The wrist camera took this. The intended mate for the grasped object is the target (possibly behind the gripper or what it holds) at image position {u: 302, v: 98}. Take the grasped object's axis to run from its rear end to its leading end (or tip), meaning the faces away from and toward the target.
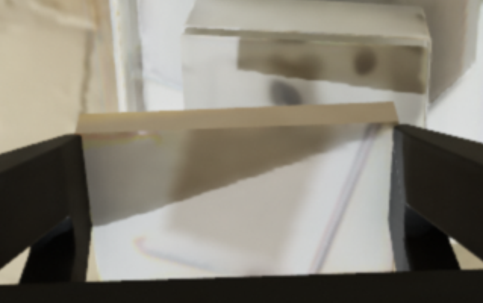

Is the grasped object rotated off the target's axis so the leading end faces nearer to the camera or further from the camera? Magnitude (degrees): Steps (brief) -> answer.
Leading end at (242, 181)
10 mm back along its center line: (243, 222)
If it were straight, that would be at (228, 214)
The difference has a component of 3.1 px further from the camera
At about 5.78 px/mm, that's 3.1 / 5.78 = 0.5 mm
Its rear end leans asin(0.5 / 10) = 3° that way, so its leading end points nearer to the camera
Final answer: nearer, 3 deg
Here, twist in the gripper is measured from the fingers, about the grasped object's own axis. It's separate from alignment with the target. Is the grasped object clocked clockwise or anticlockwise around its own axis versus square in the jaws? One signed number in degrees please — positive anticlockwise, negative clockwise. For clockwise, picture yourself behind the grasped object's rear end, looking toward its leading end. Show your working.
Across its leading end, its midline runs from (93, 189) to (391, 172)
Square in the fingers, that would run from (93, 185) to (391, 177)
So it's rolled about 2° anticlockwise
Final answer: +2
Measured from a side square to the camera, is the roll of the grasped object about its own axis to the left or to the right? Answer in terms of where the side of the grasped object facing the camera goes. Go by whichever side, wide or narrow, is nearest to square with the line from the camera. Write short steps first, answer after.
Across its leading end, its midline runs from (93, 189) to (391, 172)
Square to the camera, that would run from (92, 183) to (391, 179)
So it's rolled about 3° to the left
Final answer: left
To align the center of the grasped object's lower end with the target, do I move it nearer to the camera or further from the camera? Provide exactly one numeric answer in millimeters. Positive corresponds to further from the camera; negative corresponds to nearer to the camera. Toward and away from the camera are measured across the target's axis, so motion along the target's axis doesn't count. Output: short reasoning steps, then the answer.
Leading end at (242, 181), target at (302, 98)
Gap along the axis ≈ 32.3 mm
Pushed straight on, it lands at (278, 98)
Its miss has a component of 8.8 px further from the camera
Scale that way ≈ 4.87 px/mm
Offset = 8.8 / 4.87 = 1.8 mm
Final answer: -1.8
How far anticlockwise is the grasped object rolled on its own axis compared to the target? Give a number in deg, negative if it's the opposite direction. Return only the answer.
+1
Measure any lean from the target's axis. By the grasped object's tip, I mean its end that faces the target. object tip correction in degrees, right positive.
14
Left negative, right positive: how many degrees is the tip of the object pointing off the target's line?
-14°
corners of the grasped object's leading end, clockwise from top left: (79, 114), (393, 96), (389, 241), (106, 258)
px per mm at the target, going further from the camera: 4.9
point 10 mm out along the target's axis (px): (293, 121)
